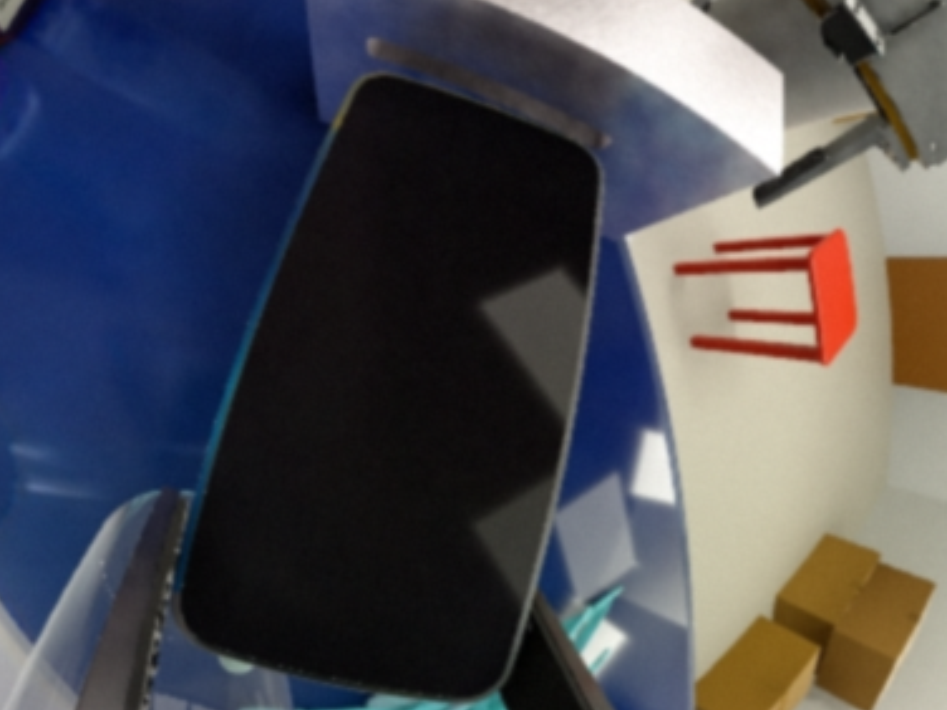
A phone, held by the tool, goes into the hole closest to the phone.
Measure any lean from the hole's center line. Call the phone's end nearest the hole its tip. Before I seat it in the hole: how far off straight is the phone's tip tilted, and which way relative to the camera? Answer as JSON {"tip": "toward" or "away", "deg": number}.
{"tip": "away", "deg": 14}
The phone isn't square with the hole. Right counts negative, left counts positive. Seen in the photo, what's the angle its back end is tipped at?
-4°
